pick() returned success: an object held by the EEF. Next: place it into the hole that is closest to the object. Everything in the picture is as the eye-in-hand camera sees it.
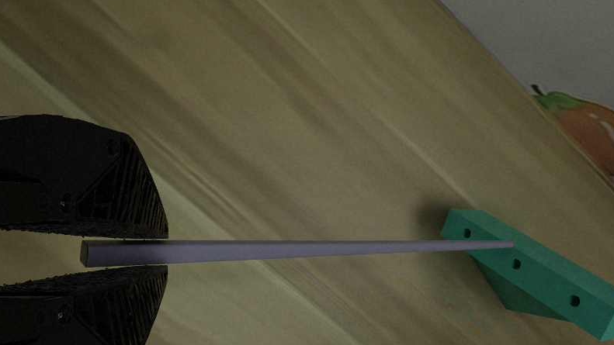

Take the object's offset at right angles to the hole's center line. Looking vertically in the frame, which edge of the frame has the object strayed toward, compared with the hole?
The top edge

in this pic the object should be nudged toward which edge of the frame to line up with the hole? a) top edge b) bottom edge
b

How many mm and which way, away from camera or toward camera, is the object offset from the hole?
6.6 mm toward the camera.
